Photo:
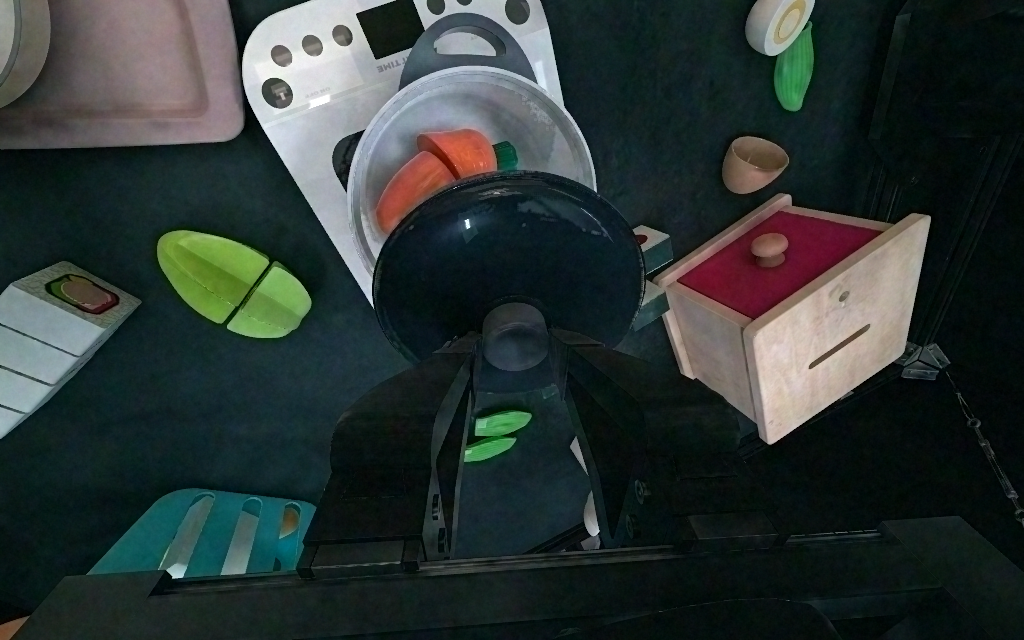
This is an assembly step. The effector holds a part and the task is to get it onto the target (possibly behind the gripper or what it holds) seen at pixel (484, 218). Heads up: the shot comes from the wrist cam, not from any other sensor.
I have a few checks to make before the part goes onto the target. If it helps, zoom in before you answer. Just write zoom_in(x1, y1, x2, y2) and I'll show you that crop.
zoom_in(140, 0, 680, 540)
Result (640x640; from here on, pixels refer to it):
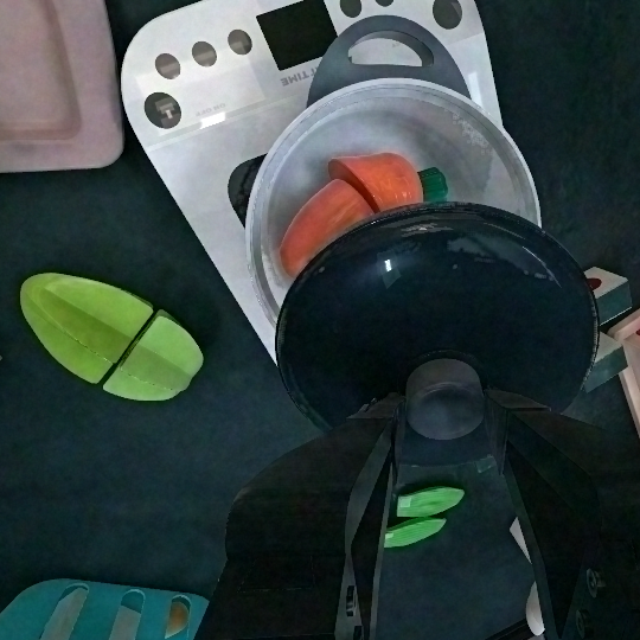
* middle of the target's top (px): (408, 259)
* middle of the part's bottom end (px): (439, 357)
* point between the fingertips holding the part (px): (443, 394)
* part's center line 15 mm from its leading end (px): (443, 384)
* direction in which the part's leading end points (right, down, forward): [-0.08, -0.66, 0.75]
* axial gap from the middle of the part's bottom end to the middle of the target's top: 26 mm
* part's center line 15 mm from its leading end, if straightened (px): (453, 374)
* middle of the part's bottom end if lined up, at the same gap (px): (428, 275)
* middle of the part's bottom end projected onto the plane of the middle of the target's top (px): (420, 332)

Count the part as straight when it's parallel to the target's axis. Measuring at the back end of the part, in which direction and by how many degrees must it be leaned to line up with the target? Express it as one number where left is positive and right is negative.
-13°

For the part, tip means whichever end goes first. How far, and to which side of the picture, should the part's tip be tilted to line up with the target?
13° to the left

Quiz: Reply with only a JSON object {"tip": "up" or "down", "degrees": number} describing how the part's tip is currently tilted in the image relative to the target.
{"tip": "up", "degrees": 13}

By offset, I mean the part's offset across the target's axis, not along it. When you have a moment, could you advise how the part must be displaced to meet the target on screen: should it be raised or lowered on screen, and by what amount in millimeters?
Raised, 31 mm

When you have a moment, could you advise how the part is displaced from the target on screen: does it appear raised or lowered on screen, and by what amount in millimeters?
Lowered, 31 mm
